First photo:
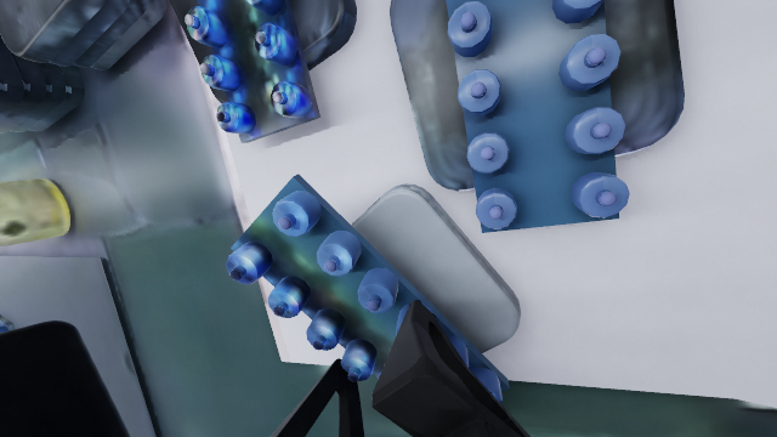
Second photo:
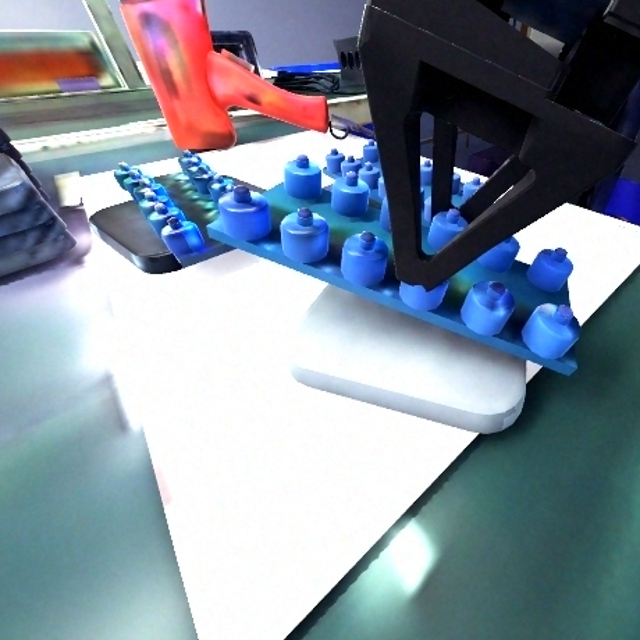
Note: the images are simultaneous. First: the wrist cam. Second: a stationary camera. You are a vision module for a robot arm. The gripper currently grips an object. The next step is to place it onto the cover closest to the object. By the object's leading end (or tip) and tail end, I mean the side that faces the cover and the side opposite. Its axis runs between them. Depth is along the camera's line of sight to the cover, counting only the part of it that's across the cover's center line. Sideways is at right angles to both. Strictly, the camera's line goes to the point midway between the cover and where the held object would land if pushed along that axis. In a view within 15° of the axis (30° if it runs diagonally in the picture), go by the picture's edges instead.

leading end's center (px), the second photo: (405, 264)
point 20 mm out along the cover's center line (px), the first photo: (388, 316)
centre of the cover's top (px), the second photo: (421, 299)
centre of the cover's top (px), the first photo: (398, 299)
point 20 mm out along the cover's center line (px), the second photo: (422, 271)
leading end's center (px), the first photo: (373, 311)

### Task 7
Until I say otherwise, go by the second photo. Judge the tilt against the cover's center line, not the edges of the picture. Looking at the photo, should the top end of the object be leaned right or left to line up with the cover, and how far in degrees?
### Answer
Left, 12°

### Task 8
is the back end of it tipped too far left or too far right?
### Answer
right
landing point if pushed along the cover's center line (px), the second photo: (406, 300)
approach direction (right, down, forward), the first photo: [0.33, -0.23, 0.91]

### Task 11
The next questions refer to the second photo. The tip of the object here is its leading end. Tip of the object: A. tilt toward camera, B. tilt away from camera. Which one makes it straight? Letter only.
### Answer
A
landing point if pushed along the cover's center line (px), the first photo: (387, 292)

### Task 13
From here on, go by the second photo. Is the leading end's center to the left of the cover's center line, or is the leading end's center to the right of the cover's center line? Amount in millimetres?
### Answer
left, 8.5 mm

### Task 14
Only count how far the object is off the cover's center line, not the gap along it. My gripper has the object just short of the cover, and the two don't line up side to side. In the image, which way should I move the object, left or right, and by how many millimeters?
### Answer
Right, 8.5 mm
